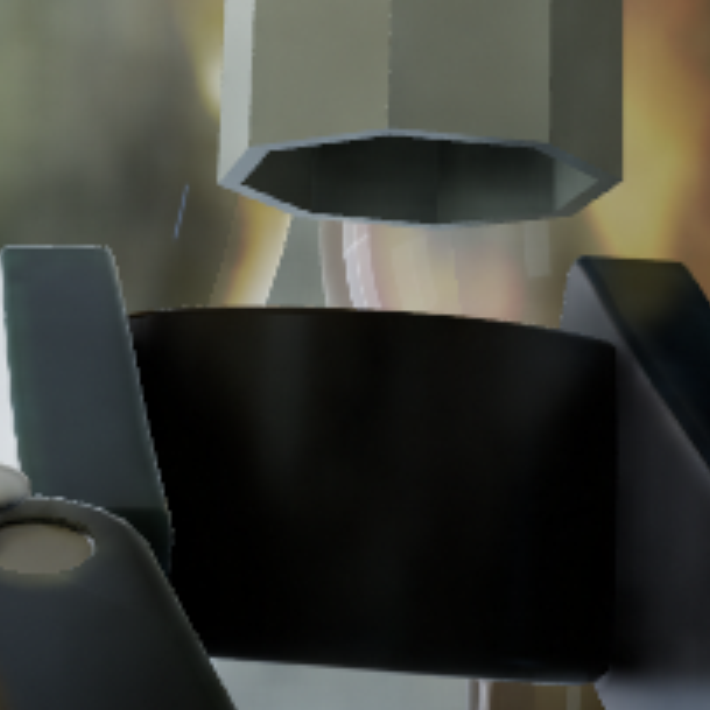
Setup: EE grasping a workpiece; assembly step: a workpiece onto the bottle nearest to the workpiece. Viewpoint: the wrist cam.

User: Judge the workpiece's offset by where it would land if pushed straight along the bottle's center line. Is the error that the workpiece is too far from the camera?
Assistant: No
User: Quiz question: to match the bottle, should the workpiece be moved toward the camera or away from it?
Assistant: Away from it
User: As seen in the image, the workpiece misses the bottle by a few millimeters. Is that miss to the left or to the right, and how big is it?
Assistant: To the left, 3.1 mm
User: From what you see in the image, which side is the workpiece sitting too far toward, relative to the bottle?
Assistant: The left
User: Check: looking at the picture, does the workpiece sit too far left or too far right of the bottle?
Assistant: Too far left
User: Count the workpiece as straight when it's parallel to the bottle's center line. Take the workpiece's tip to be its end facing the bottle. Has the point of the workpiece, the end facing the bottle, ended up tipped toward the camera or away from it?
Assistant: Toward the camera
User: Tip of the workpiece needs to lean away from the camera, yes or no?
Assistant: Yes
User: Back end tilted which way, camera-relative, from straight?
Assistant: Away from the camera.
